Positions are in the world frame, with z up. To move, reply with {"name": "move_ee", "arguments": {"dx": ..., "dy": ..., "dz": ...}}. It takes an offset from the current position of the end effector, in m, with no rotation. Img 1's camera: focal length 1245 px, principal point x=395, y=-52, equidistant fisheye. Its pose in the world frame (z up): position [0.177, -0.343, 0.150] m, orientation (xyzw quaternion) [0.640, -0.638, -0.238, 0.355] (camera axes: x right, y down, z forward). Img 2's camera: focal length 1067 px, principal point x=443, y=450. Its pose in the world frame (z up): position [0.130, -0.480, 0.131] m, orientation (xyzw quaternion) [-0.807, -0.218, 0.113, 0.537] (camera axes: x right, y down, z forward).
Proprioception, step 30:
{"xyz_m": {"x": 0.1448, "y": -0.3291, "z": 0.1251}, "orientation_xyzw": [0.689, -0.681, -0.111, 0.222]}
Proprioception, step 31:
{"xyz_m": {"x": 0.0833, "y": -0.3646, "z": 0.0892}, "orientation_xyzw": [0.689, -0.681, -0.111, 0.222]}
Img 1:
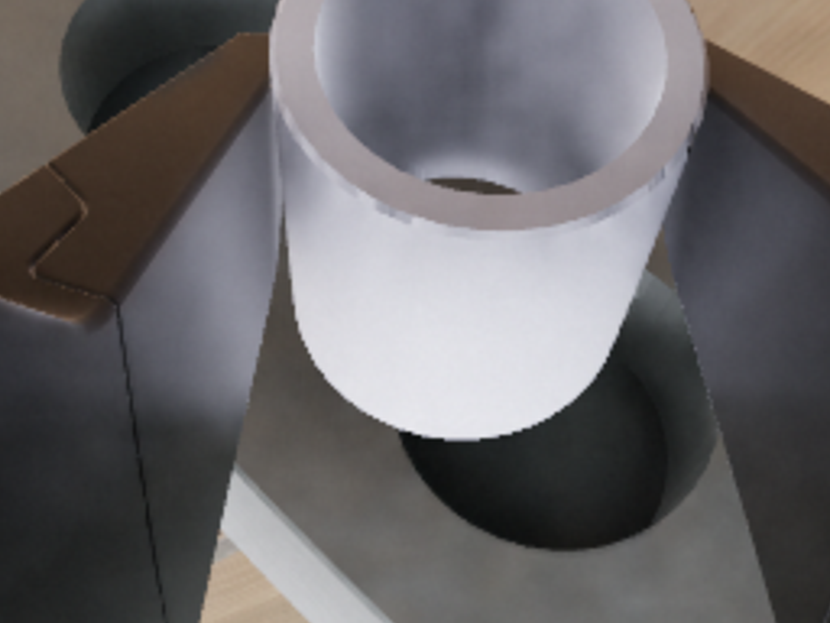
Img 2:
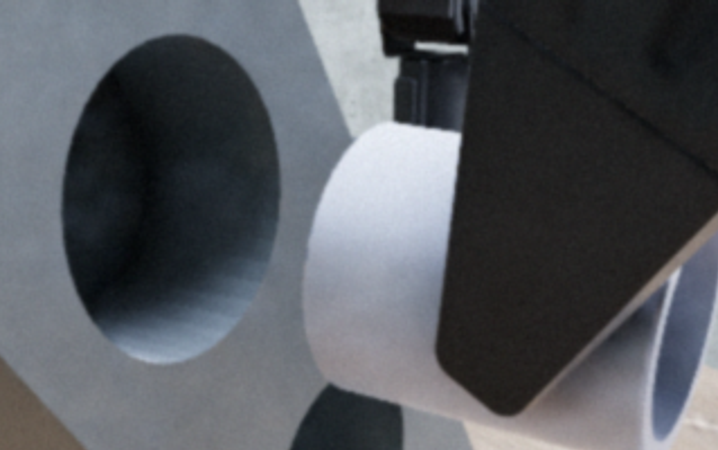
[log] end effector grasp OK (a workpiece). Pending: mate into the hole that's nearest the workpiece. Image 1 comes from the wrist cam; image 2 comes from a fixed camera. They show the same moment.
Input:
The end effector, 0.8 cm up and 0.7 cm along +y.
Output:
{"name": "move_ee", "arguments": {"dx": 0.0000, "dy": 0.0070, "dz": 0.0080}}

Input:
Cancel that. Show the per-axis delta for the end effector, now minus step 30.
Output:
{"x": -0.0615, "y": -0.0355, "z": -0.0359}
